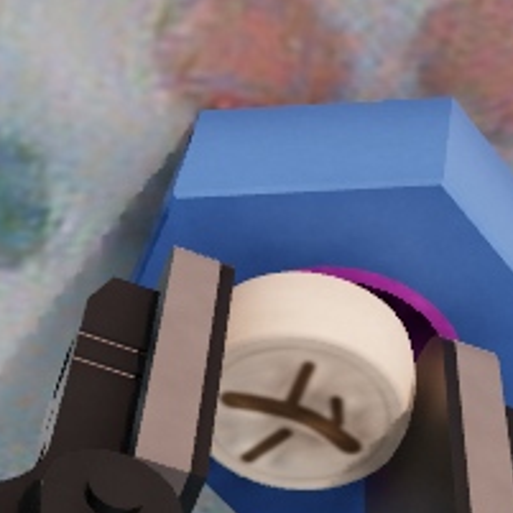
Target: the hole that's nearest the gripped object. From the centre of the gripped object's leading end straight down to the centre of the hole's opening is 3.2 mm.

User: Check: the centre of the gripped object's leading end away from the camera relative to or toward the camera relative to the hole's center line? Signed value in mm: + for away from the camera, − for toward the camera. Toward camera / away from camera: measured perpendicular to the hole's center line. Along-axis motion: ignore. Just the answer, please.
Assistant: -4.6
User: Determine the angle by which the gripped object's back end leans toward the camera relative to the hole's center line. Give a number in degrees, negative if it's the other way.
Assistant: -3.1
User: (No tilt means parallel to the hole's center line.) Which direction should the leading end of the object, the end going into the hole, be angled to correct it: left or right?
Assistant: right
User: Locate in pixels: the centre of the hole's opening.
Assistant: (337, 371)
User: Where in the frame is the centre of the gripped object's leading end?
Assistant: (303, 352)
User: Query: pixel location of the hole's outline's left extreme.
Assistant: (225, 350)
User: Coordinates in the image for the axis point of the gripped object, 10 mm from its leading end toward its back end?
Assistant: (296, 415)
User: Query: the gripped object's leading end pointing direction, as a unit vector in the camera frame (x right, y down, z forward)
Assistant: [0.06, -0.65, 0.75]
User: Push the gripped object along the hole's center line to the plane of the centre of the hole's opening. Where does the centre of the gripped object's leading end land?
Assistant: (307, 334)
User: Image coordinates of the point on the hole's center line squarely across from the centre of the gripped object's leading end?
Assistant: (334, 389)
